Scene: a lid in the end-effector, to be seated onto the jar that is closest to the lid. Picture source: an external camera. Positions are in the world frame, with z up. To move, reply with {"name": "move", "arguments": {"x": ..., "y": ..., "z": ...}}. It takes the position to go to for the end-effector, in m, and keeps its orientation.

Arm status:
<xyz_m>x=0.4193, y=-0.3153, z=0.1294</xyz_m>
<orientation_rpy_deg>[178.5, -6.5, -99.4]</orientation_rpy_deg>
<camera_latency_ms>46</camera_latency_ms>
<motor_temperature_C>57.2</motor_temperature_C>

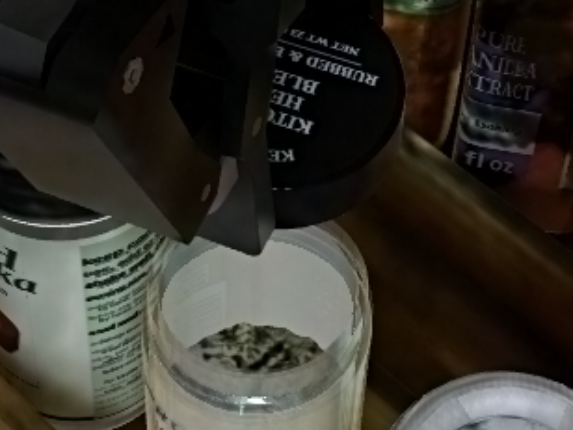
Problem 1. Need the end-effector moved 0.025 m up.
{"name": "move", "arguments": {"x": 0.4193, "y": -0.3153, "z": 0.1544}}
